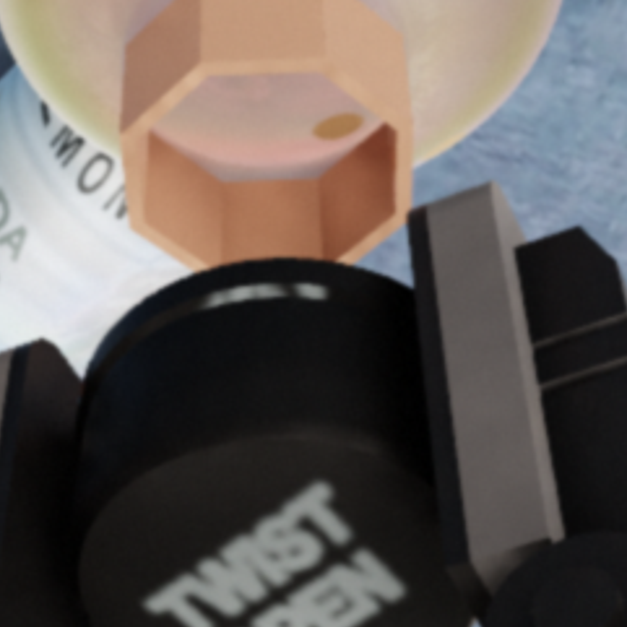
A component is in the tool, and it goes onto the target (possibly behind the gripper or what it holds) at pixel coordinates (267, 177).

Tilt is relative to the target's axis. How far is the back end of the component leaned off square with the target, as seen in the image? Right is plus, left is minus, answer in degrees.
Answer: -2°
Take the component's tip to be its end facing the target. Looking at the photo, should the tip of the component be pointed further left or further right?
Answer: It should be pointed further left.
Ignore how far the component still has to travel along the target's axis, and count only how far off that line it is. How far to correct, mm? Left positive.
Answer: 1.0 mm
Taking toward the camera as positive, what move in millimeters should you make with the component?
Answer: 2.8 mm
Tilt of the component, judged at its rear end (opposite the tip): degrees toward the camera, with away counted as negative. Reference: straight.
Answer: 2°
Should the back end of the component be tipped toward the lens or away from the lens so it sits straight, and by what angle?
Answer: Away from the lens, 2°
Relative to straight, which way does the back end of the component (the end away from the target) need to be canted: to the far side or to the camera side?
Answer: Far side
